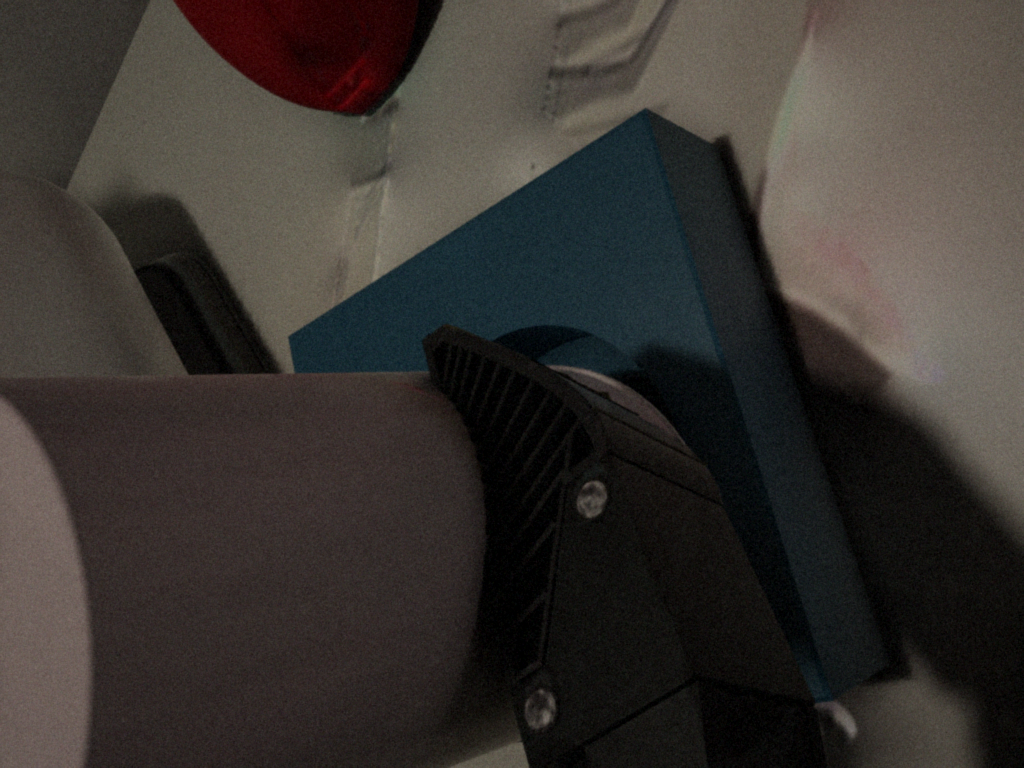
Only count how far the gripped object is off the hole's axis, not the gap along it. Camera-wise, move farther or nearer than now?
Farther

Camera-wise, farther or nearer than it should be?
Nearer

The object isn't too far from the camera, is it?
No, it isn't.

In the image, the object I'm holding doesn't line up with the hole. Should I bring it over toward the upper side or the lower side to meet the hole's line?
upper

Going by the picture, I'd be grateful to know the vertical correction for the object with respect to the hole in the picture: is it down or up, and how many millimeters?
Up, 9 mm

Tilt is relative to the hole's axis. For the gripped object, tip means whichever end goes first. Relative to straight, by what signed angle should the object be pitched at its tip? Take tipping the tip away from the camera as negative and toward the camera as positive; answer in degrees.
+5.9°

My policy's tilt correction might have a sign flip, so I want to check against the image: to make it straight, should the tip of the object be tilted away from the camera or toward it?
The tip should be tilted toward the camera.
